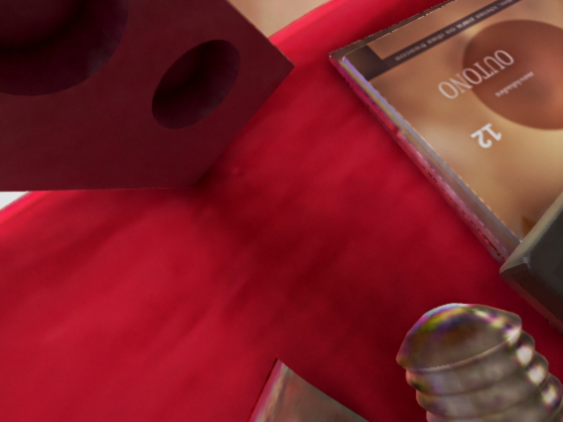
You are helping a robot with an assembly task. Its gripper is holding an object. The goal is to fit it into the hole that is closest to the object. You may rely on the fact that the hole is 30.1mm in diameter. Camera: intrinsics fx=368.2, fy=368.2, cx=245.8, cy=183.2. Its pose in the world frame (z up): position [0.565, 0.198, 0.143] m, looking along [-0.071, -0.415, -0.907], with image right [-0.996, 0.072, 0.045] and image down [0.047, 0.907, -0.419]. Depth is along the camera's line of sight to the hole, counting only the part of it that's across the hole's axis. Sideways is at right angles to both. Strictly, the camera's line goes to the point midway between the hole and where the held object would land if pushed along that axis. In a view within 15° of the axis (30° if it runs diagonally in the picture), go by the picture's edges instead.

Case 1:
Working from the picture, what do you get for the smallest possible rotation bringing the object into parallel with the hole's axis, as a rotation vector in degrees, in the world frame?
[6, 4, 15]
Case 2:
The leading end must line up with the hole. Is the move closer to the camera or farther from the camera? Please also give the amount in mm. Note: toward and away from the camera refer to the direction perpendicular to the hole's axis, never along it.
Closer, 2.3 mm
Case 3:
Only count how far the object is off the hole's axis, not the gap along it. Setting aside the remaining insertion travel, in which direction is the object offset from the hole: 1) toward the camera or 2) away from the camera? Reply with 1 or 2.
2
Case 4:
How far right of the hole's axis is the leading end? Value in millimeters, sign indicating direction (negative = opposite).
4.4
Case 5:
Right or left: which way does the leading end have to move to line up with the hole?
Left
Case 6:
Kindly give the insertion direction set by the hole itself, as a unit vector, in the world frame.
[0.58, -0.81, 0.00]
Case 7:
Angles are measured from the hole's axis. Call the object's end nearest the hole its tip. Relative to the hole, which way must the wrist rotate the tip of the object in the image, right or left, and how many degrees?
Left, 16 degrees
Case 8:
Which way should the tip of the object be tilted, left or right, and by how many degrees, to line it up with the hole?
Left, 16 degrees
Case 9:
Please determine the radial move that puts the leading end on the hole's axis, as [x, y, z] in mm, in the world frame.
[4.0, 2.9, 0.2]
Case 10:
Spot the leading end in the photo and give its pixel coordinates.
[439, 311]
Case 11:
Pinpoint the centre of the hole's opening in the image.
[198, 87]
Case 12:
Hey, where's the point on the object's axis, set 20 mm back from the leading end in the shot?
[492, 405]
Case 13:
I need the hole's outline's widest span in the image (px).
109 px
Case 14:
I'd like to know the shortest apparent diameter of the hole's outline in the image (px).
62 px
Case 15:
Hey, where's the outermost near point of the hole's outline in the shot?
[172, 63]
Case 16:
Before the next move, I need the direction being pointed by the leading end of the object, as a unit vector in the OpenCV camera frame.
[-0.41, -0.88, 0.25]
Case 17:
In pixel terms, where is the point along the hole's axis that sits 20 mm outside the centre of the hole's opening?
[244, 136]
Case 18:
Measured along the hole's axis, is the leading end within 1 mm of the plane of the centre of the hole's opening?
No
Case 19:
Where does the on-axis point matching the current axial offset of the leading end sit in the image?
[425, 326]
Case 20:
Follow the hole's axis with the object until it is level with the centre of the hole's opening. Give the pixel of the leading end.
[212, 80]
